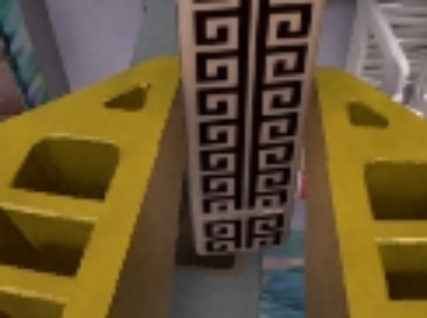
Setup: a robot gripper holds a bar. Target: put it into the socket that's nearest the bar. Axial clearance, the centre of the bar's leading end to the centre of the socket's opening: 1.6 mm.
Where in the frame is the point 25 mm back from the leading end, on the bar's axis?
(238, 159)

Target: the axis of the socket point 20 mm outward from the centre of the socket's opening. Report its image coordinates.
(178, 188)

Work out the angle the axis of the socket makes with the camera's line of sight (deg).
23

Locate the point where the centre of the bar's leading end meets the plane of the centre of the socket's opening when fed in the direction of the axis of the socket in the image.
(237, 230)

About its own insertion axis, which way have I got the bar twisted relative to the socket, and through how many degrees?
Counterclockwise, through 13 degrees.

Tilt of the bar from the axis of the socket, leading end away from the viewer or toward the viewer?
Toward

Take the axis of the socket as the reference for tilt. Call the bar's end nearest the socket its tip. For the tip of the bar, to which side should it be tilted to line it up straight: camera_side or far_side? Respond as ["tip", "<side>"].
["tip", "far_side"]

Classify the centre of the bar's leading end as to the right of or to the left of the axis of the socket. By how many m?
0.0105 m right

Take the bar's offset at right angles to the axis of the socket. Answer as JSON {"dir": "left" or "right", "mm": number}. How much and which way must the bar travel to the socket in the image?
{"dir": "left", "mm": 10.5}

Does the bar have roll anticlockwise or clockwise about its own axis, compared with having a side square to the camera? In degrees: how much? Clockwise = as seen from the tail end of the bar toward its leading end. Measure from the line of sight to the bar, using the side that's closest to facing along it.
10° anticlockwise

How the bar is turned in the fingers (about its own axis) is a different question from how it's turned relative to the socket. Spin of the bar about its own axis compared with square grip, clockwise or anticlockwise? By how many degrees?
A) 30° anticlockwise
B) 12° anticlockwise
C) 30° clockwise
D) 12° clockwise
B
